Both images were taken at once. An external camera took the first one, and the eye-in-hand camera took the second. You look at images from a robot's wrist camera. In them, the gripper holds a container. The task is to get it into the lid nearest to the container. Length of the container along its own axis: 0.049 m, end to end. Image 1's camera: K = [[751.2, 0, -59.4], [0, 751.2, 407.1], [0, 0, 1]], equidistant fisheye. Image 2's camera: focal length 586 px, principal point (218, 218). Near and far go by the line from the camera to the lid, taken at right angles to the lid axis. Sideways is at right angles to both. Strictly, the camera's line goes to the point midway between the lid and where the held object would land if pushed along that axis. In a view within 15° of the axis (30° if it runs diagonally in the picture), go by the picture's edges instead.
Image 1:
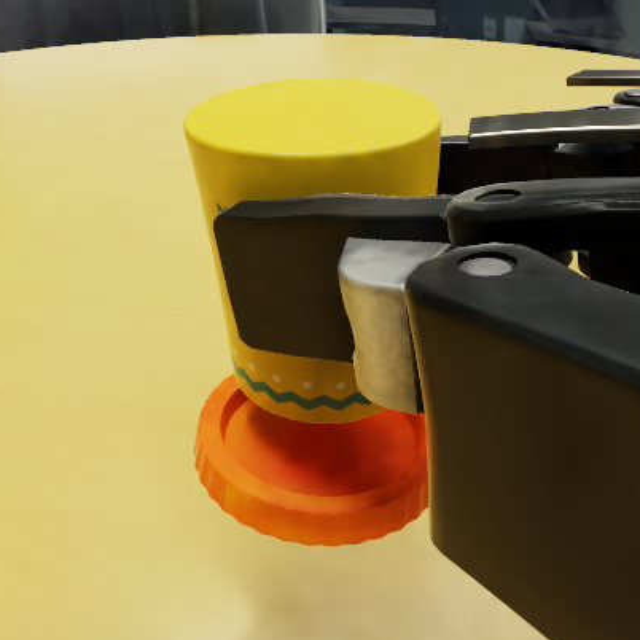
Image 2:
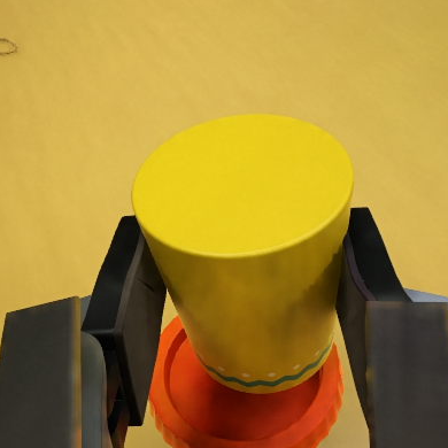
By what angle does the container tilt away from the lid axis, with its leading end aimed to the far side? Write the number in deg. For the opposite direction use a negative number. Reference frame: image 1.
1
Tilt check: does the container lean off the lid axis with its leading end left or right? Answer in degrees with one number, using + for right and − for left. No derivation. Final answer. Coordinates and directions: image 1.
1
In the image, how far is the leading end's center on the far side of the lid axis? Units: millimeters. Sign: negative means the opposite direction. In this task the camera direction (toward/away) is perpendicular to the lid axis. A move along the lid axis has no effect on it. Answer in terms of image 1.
7.0
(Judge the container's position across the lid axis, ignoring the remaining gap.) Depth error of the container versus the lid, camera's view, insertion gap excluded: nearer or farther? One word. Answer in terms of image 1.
farther
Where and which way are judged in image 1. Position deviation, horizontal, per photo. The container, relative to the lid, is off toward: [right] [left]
Left
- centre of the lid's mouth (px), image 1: (322, 421)
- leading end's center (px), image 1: (322, 366)
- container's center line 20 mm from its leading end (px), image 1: (321, 271)
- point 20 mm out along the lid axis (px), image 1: (326, 329)
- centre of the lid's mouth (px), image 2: (242, 364)
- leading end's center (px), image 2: (262, 331)
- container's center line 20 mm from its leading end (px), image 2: (254, 276)
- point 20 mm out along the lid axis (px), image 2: (234, 315)
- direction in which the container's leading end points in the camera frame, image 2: [0.14, 0.73, 0.67]
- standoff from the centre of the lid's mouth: 7.6 mm
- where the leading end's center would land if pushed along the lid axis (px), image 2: (264, 348)
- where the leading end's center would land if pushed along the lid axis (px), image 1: (320, 399)
